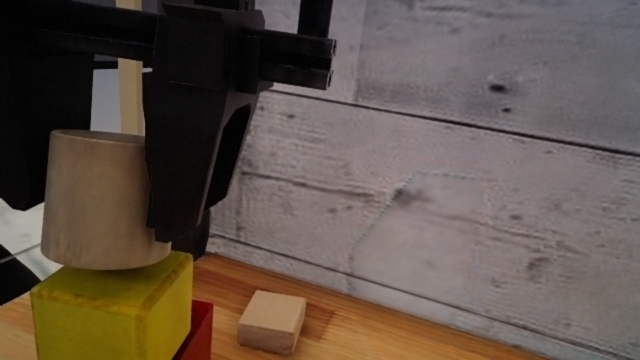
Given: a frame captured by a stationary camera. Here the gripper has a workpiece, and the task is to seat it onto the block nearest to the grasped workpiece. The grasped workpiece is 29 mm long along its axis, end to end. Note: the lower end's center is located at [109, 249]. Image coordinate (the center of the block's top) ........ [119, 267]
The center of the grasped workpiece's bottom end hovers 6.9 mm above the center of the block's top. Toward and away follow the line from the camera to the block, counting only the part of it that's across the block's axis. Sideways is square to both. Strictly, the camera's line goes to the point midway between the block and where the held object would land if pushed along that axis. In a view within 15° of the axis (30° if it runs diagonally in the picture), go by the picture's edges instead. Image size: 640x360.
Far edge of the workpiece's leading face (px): [107, 232]
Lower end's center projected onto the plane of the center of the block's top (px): [110, 272]
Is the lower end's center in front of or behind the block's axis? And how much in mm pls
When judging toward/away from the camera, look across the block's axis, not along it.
In front, 1.9 mm
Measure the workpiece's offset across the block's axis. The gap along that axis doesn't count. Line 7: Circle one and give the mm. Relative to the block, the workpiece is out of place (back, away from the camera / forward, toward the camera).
Forward, toward the camera, 1.9 mm
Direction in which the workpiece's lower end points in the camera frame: [-0.17, 0.98, 0.12]
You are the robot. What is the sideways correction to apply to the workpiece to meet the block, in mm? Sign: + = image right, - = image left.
+2.1 mm
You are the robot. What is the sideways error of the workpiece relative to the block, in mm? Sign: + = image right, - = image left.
-2.1 mm
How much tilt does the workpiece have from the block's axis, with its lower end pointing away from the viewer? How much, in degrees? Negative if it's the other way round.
-10
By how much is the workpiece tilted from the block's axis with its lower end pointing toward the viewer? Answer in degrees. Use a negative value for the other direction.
+10
